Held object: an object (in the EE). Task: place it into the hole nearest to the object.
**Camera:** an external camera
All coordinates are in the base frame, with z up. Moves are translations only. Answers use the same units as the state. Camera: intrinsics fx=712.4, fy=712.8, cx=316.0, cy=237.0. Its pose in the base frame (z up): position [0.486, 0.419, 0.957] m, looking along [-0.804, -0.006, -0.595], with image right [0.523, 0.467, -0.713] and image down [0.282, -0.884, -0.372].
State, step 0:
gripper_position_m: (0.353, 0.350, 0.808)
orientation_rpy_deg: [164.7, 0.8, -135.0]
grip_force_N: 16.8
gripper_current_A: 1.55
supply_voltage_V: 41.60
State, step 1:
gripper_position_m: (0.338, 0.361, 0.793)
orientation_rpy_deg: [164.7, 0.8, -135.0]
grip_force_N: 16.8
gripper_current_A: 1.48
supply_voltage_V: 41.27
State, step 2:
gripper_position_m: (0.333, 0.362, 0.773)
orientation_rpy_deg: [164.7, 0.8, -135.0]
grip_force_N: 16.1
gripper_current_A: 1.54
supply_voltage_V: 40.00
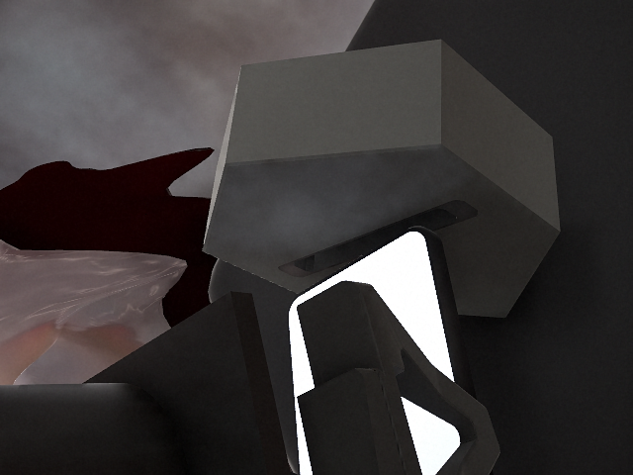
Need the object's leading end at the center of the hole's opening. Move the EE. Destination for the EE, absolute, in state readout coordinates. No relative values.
(0.332, 0.371, 0.771)
